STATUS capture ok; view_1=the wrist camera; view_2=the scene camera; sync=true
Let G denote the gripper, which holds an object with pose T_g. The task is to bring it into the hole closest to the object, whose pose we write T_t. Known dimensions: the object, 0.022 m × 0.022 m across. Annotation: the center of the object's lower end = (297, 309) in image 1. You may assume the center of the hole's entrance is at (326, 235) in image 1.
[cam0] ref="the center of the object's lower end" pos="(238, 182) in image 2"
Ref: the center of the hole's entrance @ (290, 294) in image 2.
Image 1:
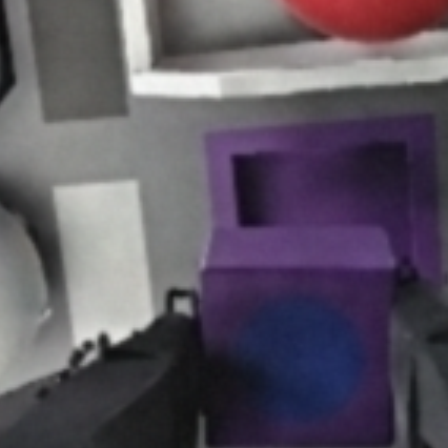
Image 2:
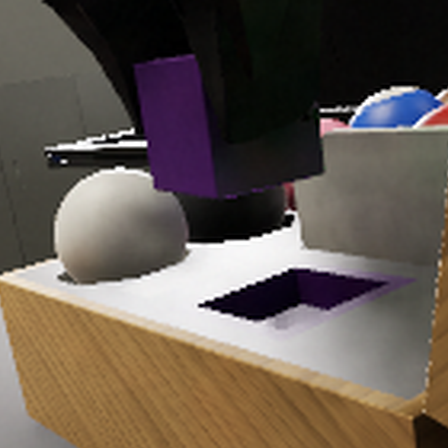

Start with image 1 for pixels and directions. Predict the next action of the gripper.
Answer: Roll the object 3° counterclockwise, as seen from its back end. Move the object 3.8 mm right and 4.6 mm up in the image. Then push it straight in.

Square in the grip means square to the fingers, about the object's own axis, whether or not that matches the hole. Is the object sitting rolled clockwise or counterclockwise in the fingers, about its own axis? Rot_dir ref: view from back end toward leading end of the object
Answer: clockwise
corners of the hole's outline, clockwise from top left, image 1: (230, 153), (412, 142), (419, 314), (244, 324)
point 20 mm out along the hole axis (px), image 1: (327, 272)
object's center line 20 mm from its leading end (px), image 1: (298, 355)
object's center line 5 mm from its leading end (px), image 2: (234, 154)
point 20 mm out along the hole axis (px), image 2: (273, 184)
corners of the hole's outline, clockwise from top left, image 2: (193, 305), (296, 266), (390, 283), (282, 330)
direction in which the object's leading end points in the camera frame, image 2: [0.12, 0.96, 0.25]
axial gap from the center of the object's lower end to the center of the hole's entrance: 21.2 mm
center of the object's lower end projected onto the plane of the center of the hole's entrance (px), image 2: (257, 298)
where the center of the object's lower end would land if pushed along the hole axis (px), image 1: (299, 266)
